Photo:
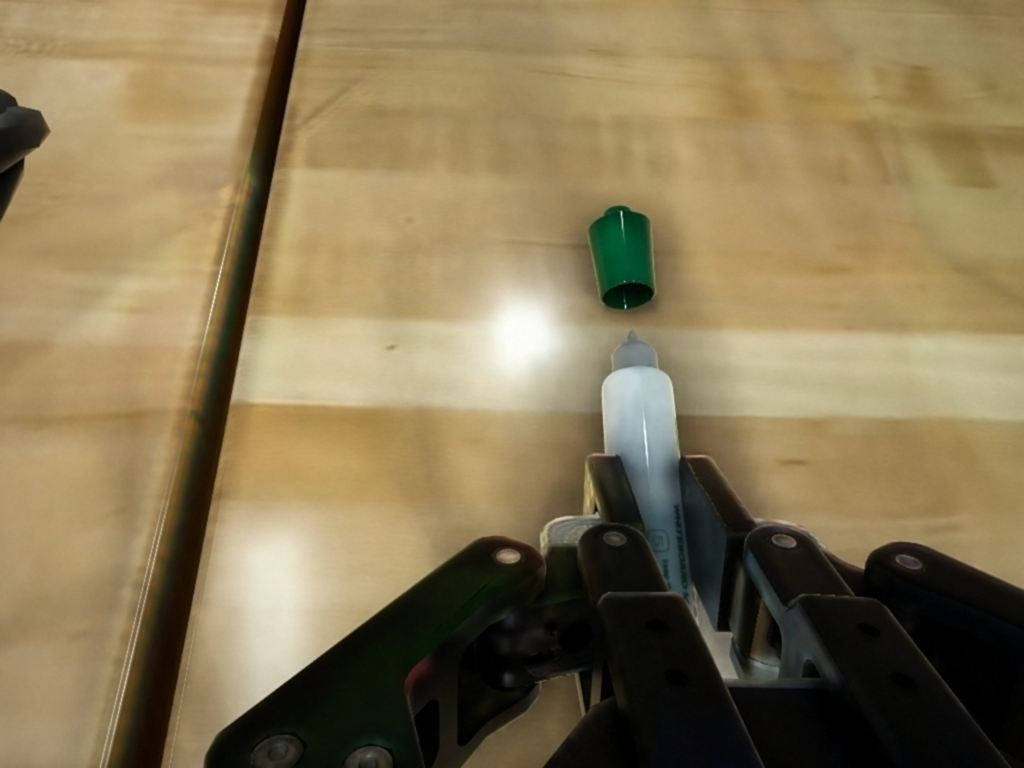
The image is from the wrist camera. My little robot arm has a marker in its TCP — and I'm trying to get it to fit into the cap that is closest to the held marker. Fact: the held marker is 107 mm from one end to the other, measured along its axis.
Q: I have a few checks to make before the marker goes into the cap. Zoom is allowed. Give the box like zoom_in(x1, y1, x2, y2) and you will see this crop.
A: zoom_in(500, 230, 840, 570)
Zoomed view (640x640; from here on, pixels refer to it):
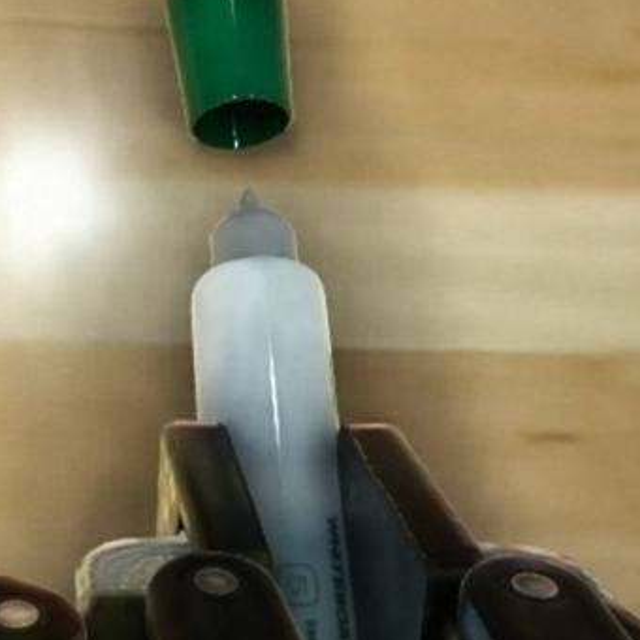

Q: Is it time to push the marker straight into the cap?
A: Not yet. Tilt the marker's back end 2° right and 6° farther from the camera, pivoting on its leading end. Shift the marker 0.0022 m farther from the camera. Then guide it straight in.

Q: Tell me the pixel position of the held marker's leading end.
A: (248, 190)

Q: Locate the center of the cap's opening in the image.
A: (240, 124)

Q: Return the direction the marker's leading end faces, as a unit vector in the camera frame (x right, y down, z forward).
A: [0.01, -0.88, 0.48]

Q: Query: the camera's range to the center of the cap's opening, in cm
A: 19.9 cm

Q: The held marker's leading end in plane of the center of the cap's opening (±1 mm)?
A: No

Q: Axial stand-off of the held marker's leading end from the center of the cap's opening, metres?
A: 0.0120 m

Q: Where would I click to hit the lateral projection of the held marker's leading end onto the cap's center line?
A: (250, 197)

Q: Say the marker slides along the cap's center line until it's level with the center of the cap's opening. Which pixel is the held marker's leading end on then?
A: (239, 116)
